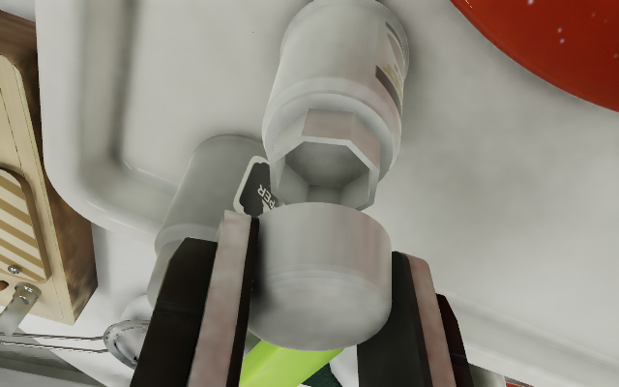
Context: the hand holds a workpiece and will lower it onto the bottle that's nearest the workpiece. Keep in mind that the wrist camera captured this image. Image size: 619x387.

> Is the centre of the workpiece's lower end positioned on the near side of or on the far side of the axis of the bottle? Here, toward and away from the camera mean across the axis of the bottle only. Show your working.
Leading end at (314, 253), bottle at (322, 182)
Gap along the axis ≈ 15.8 mm
Pushed straight on, it lands at (322, 202)
Its miss has a component of 19.4 px to the far side
Scale that way ≈ 3.15 px/mm
Offset = 19.4 / 3.15 = 6.2 mm
=> Far side

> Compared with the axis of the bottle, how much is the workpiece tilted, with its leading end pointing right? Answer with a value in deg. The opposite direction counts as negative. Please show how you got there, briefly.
Leading end at (314, 253)
10 mm back along its center line: (313, 296)
If it were straight, that would be at (307, 294)
The difference has a component of 6.8 px right
At about 5.21 px/mm, that's 6.8 / 5.21 = 1.3 mm
Its tail end leans asin(1.3 / 10) = 7° that way, so its leading end points left
=> -7

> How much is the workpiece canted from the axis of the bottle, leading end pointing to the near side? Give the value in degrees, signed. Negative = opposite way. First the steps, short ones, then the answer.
Leading end at (314, 253)
10 mm back along its center line: (313, 296)
If it were straight, that would be at (307, 294)
The difference has a component of 1.9 px to the far side
At about 2.91 px/mm, that's 1.9 / 2.91 = 0.7 mm
Its tail end leans asin(0.7 / 10) = 4° that way, so its leading end points to the near side
=> +4

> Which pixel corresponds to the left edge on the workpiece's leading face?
(236, 248)

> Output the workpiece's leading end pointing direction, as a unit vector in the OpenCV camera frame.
[0.01, -0.73, 0.69]
